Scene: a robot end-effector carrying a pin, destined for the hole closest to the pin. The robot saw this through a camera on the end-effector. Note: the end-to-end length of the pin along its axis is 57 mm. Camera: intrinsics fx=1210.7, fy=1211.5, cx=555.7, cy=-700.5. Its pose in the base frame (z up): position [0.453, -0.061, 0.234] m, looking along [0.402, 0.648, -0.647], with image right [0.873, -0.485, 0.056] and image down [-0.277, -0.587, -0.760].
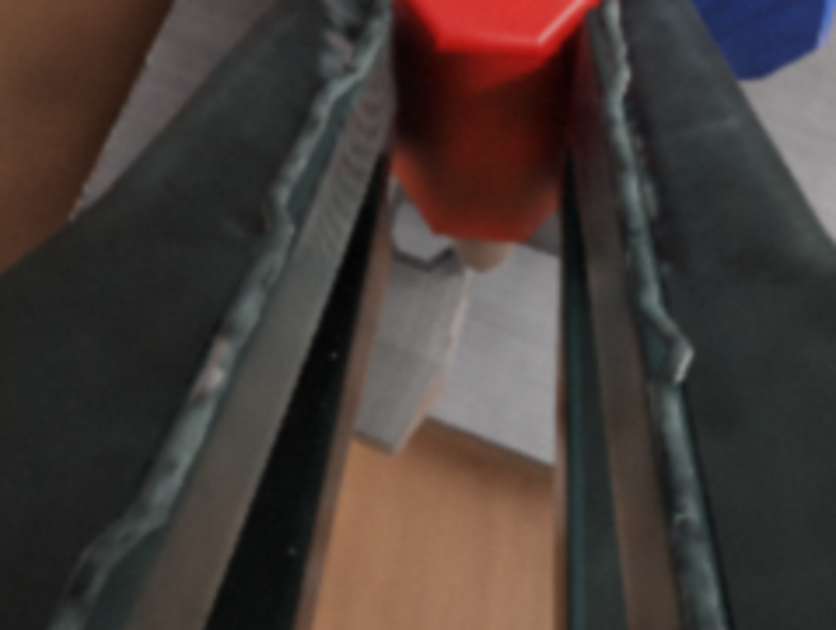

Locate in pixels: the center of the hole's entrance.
(426,207)

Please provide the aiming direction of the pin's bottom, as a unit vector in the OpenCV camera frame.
[-0.06, 0.82, 0.57]

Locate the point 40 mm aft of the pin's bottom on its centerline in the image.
(494,46)

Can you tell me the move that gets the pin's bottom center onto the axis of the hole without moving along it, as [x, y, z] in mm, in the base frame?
[-2.5, 6.4, 0.0]

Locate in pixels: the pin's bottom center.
(481,256)

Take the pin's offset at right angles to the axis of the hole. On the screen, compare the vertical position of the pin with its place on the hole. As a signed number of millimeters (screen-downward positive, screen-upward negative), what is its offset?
+4 mm

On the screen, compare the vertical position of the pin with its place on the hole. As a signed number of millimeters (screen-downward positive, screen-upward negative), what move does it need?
-4 mm

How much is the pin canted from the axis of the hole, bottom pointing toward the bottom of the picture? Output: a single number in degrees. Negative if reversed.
+6

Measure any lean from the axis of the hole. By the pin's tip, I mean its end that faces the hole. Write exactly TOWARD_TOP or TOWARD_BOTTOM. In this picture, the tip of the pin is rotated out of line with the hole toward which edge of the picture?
TOWARD_BOTTOM

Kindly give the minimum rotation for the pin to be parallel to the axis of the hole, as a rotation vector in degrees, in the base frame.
[5, -3, 0]

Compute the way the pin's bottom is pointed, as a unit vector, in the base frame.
[-0.05, -0.08, -1.00]

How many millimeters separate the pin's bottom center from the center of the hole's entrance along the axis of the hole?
Hard to tell when looking along the axis: roughly 1 to 17 mm. A side view would help.

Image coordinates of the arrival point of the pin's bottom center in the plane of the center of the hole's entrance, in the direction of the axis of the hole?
(480,266)
